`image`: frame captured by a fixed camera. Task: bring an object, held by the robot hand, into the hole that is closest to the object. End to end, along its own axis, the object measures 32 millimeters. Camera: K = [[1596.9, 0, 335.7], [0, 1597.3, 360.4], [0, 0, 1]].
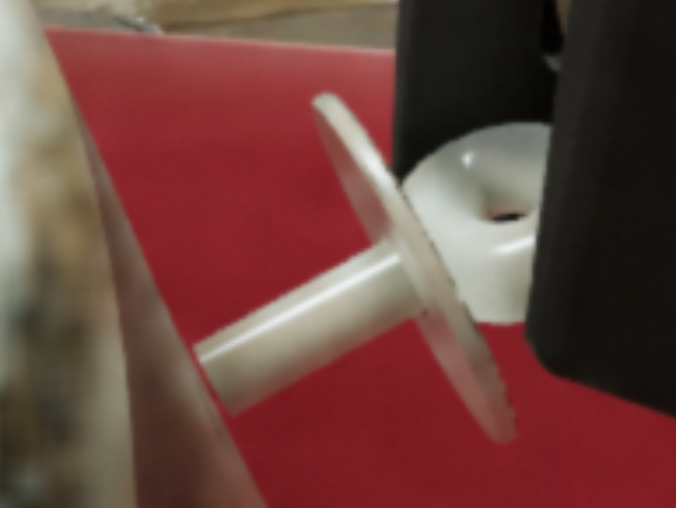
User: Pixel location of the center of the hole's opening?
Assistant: x=197, y=385
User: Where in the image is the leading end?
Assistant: x=212, y=381
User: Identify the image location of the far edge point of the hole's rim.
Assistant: x=198, y=384
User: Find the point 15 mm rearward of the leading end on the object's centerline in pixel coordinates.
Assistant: x=401, y=276
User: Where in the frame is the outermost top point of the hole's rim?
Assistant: x=178, y=341
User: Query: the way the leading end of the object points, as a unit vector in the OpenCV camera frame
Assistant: [-0.87, 0.48, -0.02]
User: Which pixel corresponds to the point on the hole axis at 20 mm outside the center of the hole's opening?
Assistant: x=468, y=261
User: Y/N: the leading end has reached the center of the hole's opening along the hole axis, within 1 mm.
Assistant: Yes
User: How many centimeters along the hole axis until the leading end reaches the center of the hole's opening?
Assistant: 0.10 cm
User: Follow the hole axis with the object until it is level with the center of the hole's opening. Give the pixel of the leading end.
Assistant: x=199, y=387
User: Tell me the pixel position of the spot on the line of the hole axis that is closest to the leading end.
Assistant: x=210, y=379
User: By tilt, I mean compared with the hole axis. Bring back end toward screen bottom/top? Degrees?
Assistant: Toward screen bottom, 4.5°
